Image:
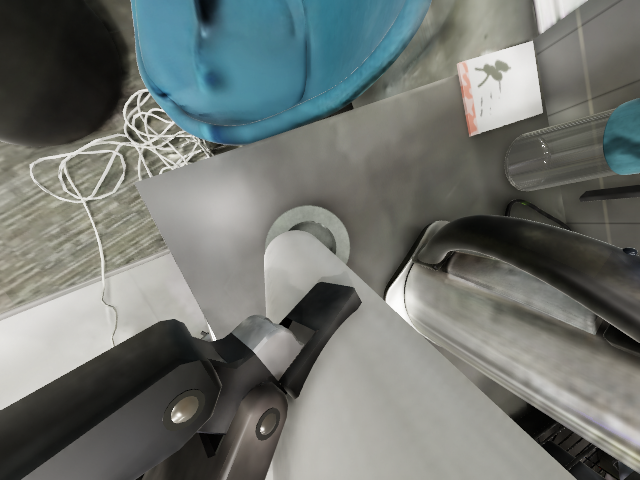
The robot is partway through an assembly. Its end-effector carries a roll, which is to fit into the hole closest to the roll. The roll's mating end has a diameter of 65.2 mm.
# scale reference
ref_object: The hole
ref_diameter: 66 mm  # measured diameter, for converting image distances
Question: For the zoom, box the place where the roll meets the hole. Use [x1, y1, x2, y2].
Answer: [130, 100, 510, 480]
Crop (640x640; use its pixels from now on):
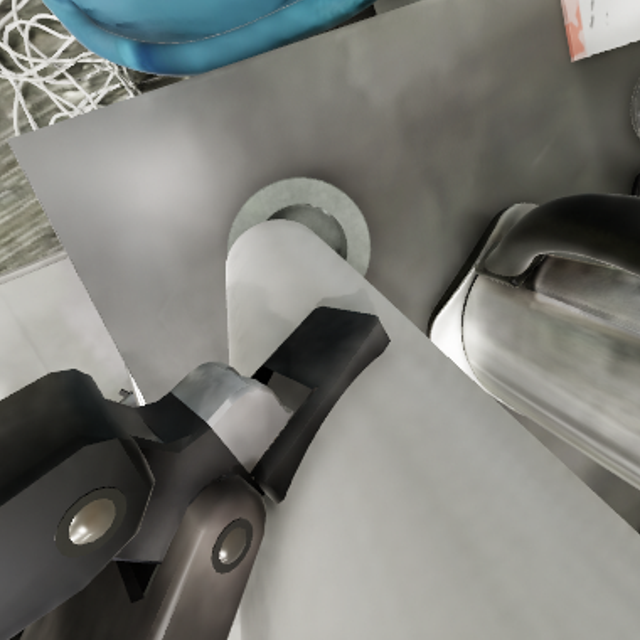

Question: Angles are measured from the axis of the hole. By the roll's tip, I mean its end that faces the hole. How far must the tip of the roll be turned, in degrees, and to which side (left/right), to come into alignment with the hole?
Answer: 4 degrees, right

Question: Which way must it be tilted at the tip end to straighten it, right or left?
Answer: right

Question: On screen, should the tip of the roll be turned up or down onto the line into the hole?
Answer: down

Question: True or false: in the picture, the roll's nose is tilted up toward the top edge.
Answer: True

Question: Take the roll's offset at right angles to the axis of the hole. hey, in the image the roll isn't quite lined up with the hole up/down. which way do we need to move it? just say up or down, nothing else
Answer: up
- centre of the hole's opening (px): (302, 250)
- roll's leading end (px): (278, 268)
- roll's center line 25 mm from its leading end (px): (285, 283)
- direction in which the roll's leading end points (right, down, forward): [-0.28, -0.25, 0.93]
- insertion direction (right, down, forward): [-0.21, -0.09, 0.97]

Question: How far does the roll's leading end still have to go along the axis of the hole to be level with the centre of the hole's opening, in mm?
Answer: Unclear when looking along the axis: about 2 to 26 mm. A look from the side would help.
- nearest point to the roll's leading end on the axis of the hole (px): (306, 254)
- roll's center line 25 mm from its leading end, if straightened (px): (281, 276)
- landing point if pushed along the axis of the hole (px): (276, 263)
